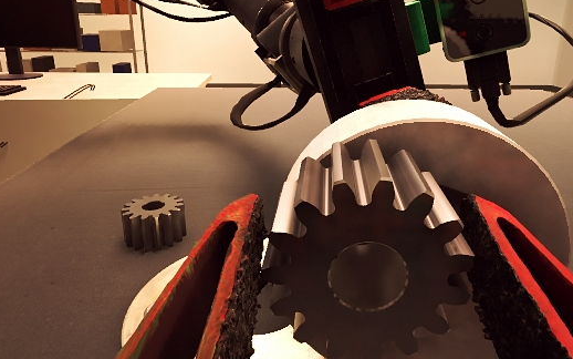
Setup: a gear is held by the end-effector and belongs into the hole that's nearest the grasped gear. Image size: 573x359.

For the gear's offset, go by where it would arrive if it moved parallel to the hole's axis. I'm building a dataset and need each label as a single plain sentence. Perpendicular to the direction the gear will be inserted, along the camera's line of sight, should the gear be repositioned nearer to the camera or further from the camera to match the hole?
It should be repositioned further from the camera.

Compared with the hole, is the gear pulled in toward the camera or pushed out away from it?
Pulled in

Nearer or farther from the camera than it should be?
nearer

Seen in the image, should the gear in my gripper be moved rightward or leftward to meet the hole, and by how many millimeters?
Rightward, 12 mm
